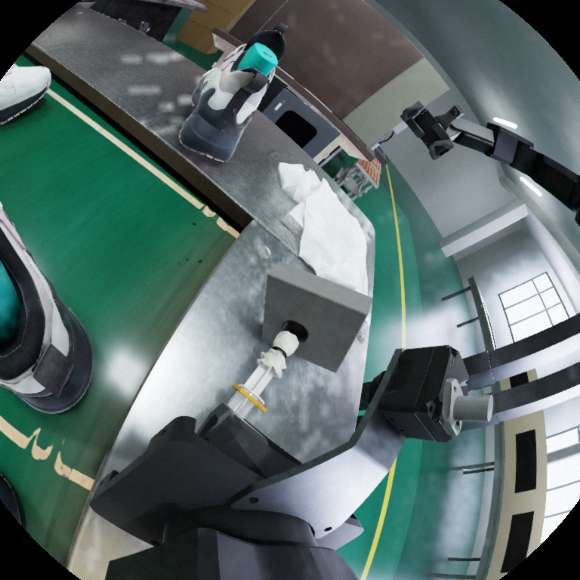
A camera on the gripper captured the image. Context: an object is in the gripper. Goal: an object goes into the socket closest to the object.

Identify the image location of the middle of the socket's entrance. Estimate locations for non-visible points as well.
[294, 331]
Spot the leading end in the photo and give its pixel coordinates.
[291, 335]
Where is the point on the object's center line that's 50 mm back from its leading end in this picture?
[257, 383]
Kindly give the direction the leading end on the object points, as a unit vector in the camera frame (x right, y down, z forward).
[0.51, -0.61, 0.60]
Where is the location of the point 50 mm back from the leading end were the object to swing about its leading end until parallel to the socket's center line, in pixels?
[262, 383]
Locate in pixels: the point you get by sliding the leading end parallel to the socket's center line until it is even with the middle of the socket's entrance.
[293, 333]
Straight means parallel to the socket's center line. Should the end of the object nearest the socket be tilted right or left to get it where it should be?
left
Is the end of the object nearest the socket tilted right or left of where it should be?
right
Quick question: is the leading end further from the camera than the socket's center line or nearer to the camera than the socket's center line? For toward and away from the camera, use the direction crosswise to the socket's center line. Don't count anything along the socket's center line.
further
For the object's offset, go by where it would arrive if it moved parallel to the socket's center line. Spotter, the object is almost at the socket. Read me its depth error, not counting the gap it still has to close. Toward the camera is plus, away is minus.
-2.8 mm
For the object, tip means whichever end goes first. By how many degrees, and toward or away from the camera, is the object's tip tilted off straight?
8 degrees, toward the camera.
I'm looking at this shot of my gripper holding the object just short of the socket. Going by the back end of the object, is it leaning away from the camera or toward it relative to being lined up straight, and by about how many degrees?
Away from the camera, 8°
